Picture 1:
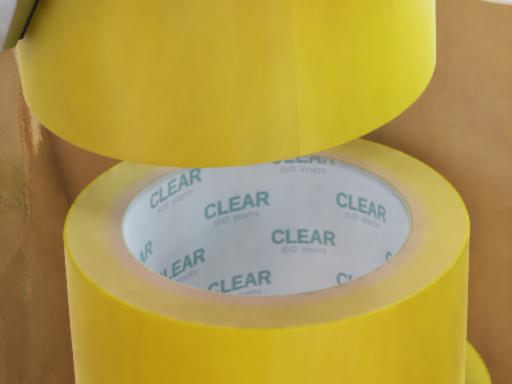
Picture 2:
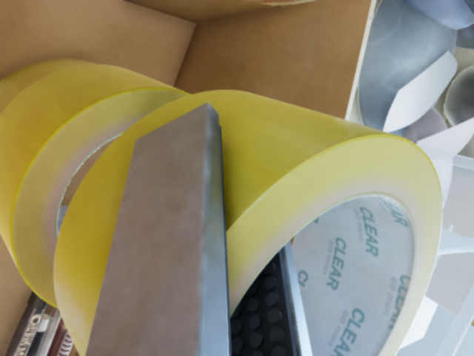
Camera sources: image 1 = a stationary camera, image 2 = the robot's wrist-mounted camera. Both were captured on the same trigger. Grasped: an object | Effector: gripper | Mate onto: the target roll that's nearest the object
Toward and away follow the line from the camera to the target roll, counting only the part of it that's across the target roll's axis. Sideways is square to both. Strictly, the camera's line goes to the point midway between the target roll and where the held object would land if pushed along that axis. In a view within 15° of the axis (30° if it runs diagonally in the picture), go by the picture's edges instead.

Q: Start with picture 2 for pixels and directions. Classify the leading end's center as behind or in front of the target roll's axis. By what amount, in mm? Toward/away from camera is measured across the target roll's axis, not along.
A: In front, 6 mm
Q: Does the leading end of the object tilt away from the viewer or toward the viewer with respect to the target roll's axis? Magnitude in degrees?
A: Away, 3 degrees
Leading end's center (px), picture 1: (228, 64)
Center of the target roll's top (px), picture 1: (266, 219)
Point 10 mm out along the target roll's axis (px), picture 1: (265, 189)
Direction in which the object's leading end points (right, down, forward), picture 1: [0.07, 0.85, 0.51]
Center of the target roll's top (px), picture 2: (147, 210)
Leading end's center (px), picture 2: (210, 239)
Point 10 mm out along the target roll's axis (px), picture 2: (157, 219)
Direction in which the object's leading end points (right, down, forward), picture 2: [-0.60, -0.33, 0.73]
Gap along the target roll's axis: 49 mm
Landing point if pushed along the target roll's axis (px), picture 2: (151, 191)
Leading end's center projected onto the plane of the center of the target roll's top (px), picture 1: (233, 214)
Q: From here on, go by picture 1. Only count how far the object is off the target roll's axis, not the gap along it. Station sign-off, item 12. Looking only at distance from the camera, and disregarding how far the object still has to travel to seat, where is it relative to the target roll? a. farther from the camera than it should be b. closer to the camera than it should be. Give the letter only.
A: a
